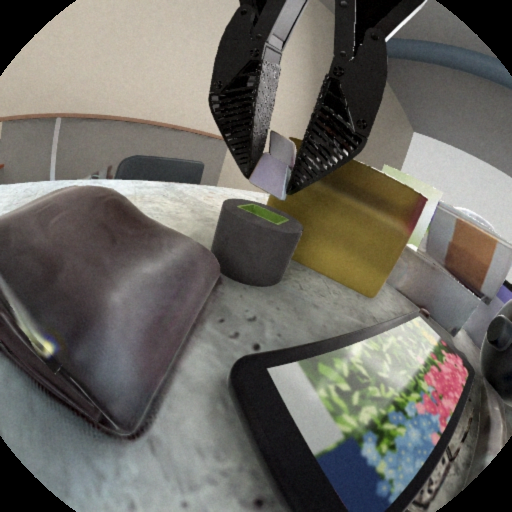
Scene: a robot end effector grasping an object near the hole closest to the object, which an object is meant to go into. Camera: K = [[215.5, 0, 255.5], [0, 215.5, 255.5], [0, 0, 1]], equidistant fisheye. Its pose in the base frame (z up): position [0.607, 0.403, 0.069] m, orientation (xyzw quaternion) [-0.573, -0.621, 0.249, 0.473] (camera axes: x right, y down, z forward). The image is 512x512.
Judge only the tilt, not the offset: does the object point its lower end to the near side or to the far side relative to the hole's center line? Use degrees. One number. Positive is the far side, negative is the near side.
-6

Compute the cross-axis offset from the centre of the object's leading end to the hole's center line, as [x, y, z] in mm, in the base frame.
[-2.3, 2.9, 0.0]

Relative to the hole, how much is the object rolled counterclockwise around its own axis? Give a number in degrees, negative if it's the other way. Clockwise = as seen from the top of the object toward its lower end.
8

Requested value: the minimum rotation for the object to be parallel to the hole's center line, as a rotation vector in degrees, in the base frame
[12, 4, 0]

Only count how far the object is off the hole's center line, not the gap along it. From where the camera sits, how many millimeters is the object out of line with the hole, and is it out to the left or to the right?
2.4 mm, to the left

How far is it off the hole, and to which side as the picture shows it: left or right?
2.4 mm to the left

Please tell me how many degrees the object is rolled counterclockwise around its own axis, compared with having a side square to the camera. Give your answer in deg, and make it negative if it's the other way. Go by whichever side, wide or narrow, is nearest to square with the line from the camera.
-12

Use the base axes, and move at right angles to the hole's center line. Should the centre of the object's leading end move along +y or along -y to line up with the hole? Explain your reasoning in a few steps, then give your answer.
Move right ≈ 2.4 mm, along [0.22, 0.98, 0.00]
Move to the far side ≈ 2.9 mm, along [-0.98, 0.22, 0.00]
y: 2.4 × 0.98 + 2.9 × 0.22 = 3.0 mm
Final answer: +y

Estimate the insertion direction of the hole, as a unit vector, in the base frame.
[0.00, 0.00, -1.00]

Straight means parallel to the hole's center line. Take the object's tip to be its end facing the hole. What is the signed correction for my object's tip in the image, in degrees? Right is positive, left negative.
10°

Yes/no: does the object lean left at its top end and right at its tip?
no

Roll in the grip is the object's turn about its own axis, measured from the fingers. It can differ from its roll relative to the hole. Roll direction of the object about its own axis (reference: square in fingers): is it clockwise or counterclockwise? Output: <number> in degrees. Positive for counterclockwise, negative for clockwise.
0

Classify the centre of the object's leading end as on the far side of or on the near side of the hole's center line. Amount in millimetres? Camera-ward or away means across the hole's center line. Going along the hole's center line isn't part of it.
Can't tell exactly from this view: somewhere between 8.0 mm to the near side and 3.0 mm to the far side. I'd look again from closer, or from another side.

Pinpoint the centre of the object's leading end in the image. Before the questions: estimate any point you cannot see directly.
[267, 192]

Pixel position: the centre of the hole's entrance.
[264, 213]

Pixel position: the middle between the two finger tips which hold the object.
[270, 185]

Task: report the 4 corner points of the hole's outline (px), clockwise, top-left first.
[239, 206], [254, 204], [287, 219], [276, 223]

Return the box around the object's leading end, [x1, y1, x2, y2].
[247, 181, 285, 201]

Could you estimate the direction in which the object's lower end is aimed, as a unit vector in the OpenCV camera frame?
[-0.48, 0.82, 0.31]

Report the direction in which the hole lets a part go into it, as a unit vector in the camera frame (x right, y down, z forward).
[-0.30, 0.85, 0.43]

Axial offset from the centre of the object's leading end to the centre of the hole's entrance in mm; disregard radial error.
13.5 mm

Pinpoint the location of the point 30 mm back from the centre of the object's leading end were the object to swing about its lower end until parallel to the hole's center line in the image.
[283, 144]

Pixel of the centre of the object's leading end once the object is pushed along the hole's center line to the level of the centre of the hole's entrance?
[260, 212]
